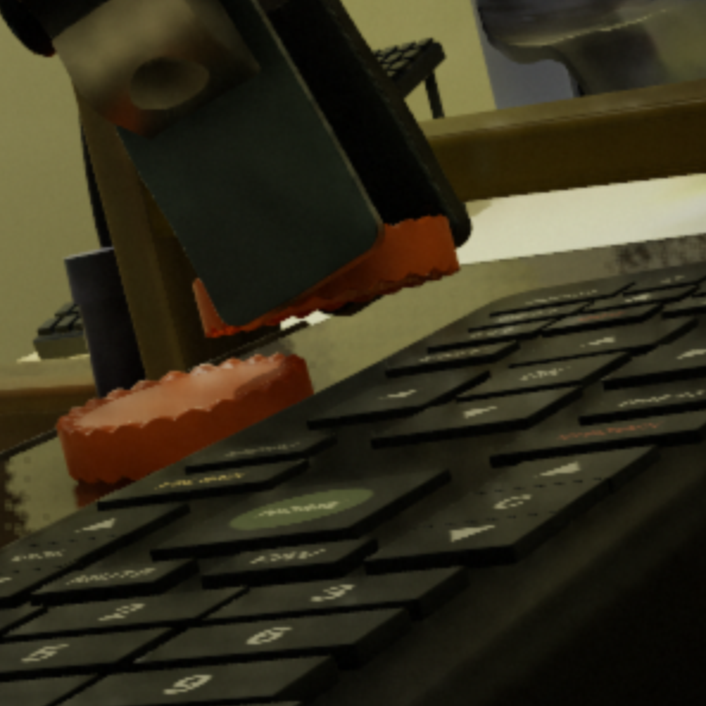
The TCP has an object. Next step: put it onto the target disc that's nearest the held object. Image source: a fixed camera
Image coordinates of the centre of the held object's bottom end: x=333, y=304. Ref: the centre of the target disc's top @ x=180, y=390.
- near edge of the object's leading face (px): x=336, y=297
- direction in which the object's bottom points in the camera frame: [0.25, 0.97, -0.08]
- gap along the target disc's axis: 6.3 mm
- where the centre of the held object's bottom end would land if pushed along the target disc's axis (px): x=346, y=355
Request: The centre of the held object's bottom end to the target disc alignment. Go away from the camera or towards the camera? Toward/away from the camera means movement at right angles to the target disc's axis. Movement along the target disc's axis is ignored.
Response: away
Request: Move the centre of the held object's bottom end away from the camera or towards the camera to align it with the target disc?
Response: away
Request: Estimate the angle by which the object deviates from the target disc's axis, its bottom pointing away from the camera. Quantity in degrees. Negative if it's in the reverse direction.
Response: -11.0
